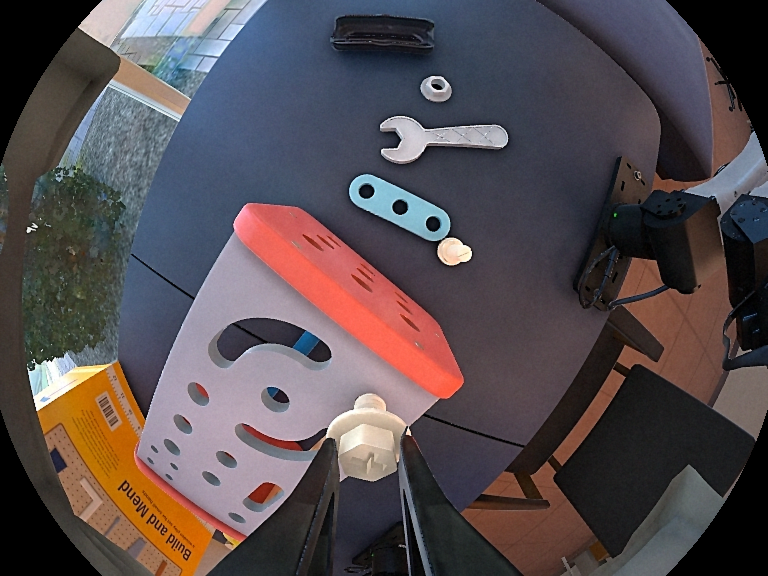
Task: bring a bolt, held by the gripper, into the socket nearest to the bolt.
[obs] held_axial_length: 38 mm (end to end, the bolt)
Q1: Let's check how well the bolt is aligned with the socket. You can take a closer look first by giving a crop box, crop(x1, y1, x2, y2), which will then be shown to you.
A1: crop(310, 370, 440, 500)
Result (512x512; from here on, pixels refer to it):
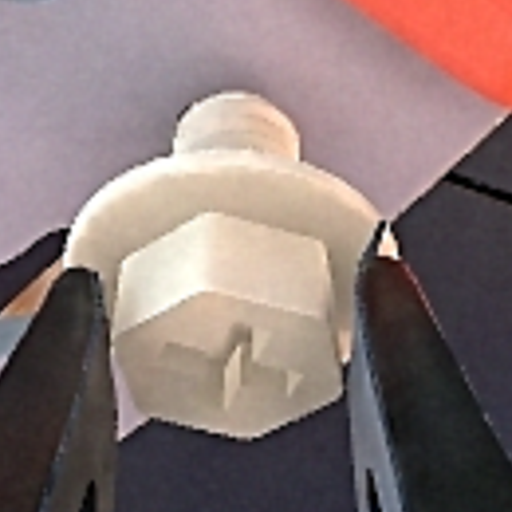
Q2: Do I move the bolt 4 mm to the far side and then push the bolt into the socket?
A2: No. Tilt the bolt's tail end 3° to the near side, pivoting on its leading end. Then make that move, and guide it straight in.
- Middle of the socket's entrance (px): (232,147)
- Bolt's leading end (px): (233,131)
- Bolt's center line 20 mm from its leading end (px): (229,243)
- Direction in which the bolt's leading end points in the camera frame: [-0.02, -0.22, 0.97]
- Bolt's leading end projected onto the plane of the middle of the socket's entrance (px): (234,122)
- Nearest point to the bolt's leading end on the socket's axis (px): (231,156)
